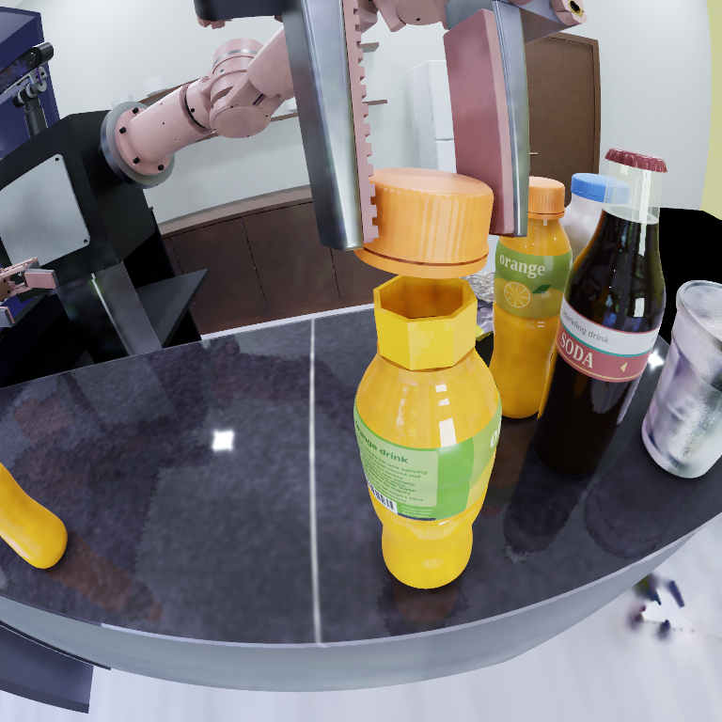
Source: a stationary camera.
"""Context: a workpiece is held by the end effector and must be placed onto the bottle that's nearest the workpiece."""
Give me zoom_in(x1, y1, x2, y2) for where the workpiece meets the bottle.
zoom_in(320, 140, 530, 350)
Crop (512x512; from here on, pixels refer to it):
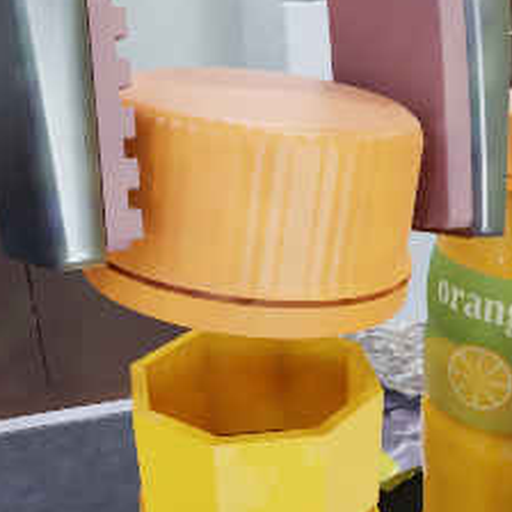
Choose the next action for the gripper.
Tilt the workpiece's back end 9° left, pivoting on its bottom. Move the workpiece 2 mm to the near side. Then push it straight on.
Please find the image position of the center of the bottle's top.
[252, 375]
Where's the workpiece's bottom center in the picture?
[244, 266]
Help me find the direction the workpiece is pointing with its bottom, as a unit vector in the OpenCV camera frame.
[-0.02, 0.78, 0.63]
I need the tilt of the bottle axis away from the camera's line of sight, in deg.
61°
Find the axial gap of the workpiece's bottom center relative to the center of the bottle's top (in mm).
11 mm
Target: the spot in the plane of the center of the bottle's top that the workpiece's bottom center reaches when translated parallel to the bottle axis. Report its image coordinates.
[251, 367]
